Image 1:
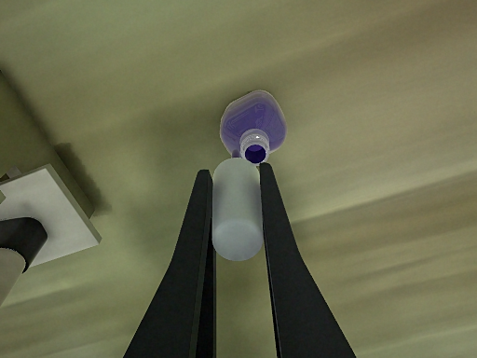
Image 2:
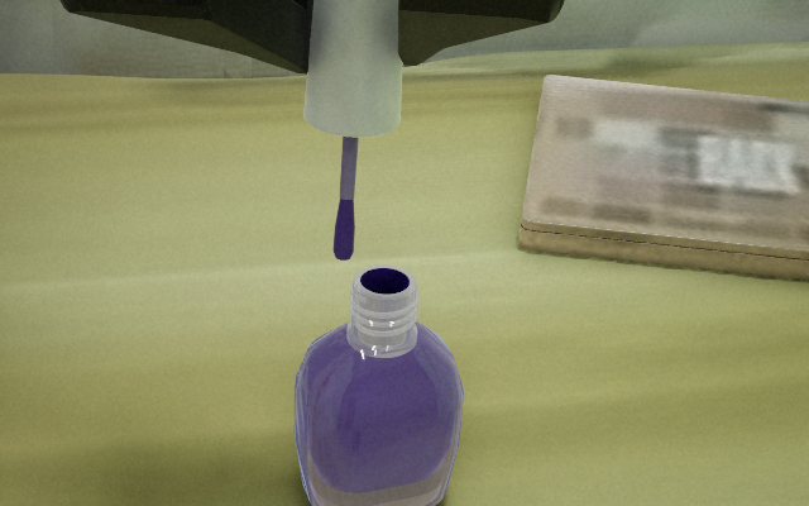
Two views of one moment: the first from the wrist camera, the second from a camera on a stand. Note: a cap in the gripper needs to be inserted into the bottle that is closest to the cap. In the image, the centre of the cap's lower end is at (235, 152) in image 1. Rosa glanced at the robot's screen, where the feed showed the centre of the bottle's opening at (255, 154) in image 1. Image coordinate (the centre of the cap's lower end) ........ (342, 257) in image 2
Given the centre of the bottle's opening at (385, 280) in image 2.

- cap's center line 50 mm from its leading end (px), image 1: (237, 208)
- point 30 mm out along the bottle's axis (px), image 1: (258, 189)
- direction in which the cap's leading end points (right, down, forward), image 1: [-0.01, -0.41, 0.91]
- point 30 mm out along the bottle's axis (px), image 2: (392, 136)
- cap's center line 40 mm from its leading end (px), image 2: (356, 53)
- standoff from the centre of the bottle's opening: 2.6 mm
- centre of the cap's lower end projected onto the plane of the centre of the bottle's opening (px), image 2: (342, 268)
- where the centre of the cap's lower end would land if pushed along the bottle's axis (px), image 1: (236, 149)
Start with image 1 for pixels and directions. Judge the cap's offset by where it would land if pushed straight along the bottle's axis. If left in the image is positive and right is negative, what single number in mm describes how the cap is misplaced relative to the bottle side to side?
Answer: +8.4 mm
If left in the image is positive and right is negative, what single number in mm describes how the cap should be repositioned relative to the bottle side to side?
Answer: -8.4 mm
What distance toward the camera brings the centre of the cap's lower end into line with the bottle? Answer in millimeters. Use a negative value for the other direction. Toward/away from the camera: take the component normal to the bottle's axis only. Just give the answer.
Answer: -2.5
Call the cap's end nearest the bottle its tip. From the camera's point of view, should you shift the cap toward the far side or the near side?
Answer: The far side
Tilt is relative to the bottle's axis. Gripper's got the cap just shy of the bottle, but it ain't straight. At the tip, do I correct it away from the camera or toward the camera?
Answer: Toward
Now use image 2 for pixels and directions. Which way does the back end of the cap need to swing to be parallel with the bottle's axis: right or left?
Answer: left
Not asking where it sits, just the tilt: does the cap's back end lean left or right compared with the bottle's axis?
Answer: right
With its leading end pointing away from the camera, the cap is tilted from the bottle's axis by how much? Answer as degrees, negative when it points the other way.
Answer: -5
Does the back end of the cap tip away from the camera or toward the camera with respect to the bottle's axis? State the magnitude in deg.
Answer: away, 5°
